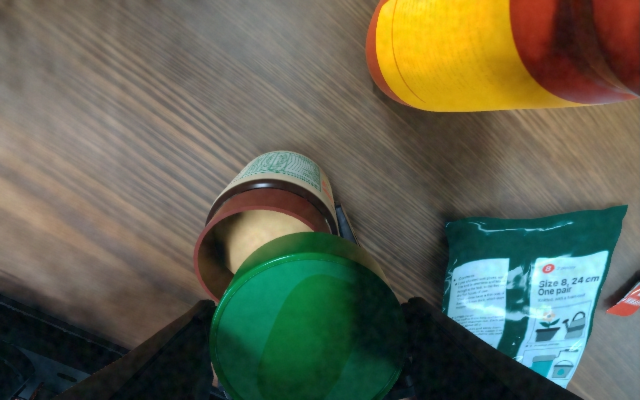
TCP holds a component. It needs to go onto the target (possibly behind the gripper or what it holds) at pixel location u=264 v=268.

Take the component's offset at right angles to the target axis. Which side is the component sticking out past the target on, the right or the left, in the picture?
right

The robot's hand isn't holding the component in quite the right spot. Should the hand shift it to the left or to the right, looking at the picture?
It should shift it to the left.

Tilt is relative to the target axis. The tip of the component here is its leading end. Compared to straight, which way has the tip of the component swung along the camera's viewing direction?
Away from the camera

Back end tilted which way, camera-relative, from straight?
Toward the camera.

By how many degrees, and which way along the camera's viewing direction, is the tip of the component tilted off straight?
13° away from the camera

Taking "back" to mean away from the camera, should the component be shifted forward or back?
forward

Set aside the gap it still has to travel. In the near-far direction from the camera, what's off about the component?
It's too far from the camera.

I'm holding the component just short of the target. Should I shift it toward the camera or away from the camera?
I should shift it toward the camera.
